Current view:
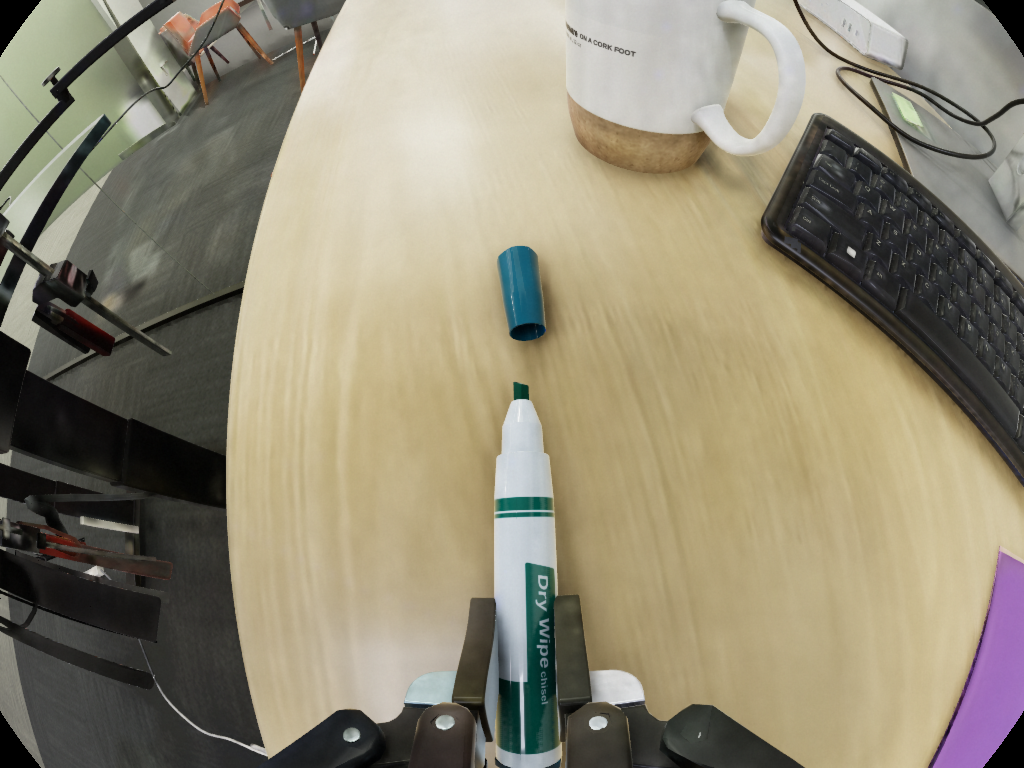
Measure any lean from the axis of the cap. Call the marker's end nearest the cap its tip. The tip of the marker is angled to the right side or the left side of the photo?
It is angled to the right side.
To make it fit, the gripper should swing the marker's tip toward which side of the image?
Left
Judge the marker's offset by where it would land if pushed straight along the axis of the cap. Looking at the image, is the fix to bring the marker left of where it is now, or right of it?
The fix is to bring it right.
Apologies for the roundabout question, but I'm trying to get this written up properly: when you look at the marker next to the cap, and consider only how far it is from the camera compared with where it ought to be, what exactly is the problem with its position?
It's too close to the camera
